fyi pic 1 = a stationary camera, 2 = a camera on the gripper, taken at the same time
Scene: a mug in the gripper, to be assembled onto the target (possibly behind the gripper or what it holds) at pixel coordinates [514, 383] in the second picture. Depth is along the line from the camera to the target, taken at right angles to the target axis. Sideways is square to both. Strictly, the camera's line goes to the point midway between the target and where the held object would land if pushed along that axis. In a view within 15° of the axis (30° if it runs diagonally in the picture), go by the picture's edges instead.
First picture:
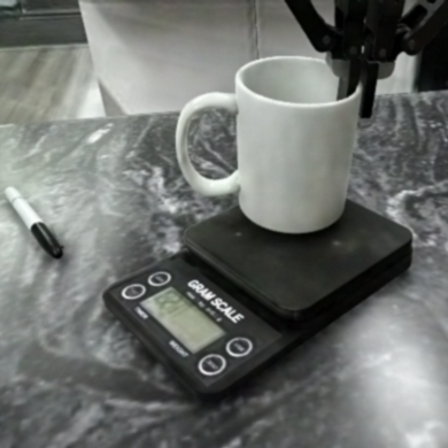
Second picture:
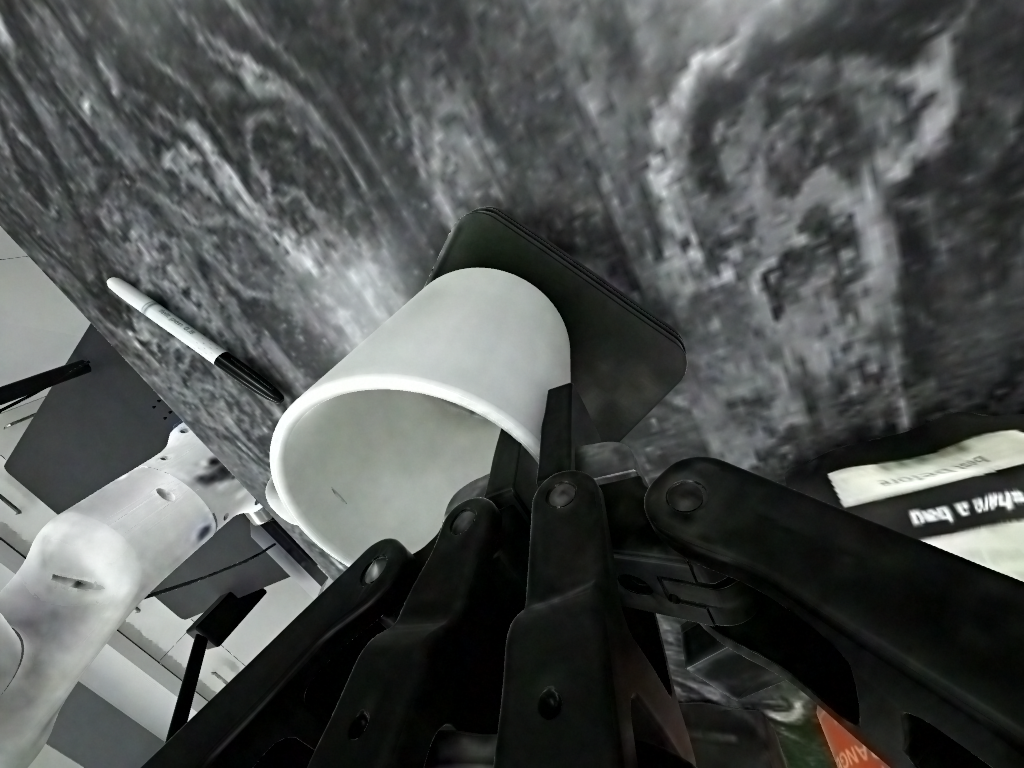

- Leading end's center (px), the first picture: (291, 202)
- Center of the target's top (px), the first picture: (298, 232)
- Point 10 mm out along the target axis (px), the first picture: (298, 220)
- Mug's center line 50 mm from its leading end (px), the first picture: (295, 143)
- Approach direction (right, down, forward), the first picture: [-0.01, 0.82, 0.58]
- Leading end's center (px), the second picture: (485, 351)
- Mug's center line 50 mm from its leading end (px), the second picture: (459, 411)
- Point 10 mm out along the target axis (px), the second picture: (509, 393)
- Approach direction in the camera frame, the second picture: [0.22, -0.46, 0.86]
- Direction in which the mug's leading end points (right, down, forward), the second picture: [0.13, -0.51, 0.85]
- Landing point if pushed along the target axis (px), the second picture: (492, 342)
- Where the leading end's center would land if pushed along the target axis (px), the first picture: (292, 215)
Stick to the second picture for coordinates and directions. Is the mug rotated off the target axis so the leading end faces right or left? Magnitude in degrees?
Left, 6.1 degrees
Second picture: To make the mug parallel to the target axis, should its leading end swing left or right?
Right
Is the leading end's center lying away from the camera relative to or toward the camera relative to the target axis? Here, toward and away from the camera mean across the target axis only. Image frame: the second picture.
Toward
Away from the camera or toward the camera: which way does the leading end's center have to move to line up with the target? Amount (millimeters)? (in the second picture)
Away, 14 mm
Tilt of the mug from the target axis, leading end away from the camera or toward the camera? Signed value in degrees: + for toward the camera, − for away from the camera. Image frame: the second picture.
0.5
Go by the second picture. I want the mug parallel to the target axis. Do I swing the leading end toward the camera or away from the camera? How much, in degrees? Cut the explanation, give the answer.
Away, 0.5 degrees
